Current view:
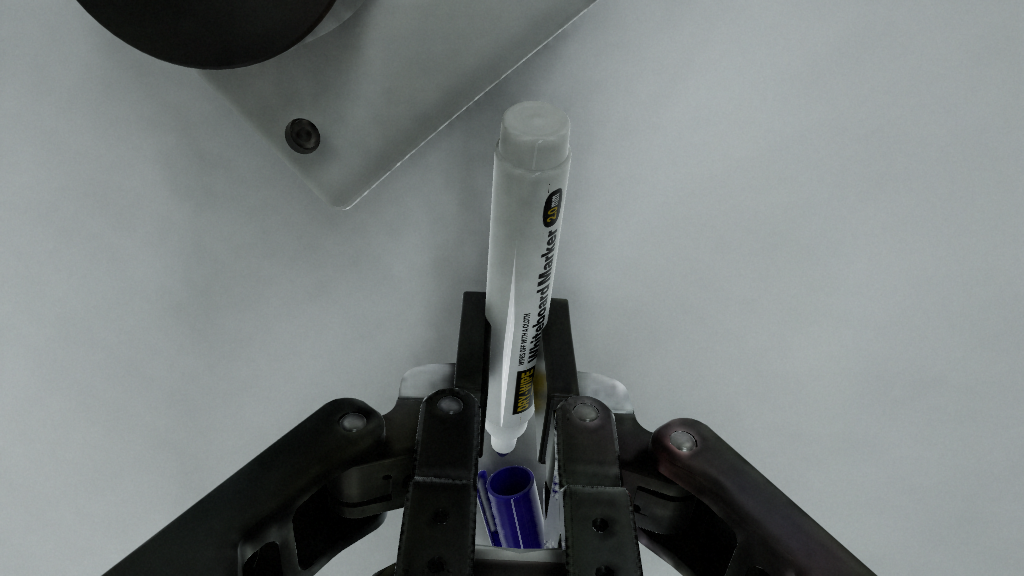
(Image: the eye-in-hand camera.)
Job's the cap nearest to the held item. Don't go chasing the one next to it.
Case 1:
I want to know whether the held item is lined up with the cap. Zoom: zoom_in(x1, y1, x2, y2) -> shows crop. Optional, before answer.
zoom_in(400, 360, 590, 550)
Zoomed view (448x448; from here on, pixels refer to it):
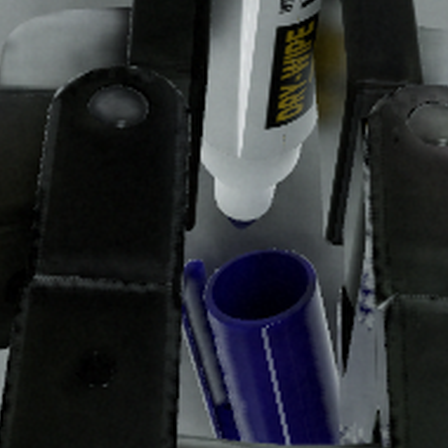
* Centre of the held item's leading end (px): (240, 224)
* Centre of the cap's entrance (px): (260, 285)
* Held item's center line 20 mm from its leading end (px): (249, 142)
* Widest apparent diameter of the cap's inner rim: 99 px
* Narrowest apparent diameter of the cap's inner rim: 65 px
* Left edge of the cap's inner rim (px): (211, 297)
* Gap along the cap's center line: 13 mm
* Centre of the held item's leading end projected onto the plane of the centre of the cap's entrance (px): (258, 301)
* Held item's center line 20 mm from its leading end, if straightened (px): (211, 98)

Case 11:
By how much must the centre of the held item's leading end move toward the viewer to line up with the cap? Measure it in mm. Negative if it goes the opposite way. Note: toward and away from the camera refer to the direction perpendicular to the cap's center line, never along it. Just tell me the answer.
-3

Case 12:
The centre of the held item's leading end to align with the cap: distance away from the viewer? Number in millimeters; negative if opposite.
3

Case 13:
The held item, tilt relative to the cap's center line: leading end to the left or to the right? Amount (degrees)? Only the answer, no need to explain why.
Left, 9°

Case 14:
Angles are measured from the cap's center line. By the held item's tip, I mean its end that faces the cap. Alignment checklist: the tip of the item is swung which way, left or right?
left

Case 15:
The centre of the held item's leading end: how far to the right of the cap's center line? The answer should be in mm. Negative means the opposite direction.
-1

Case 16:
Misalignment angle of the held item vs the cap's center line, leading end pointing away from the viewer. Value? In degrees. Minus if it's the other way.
24
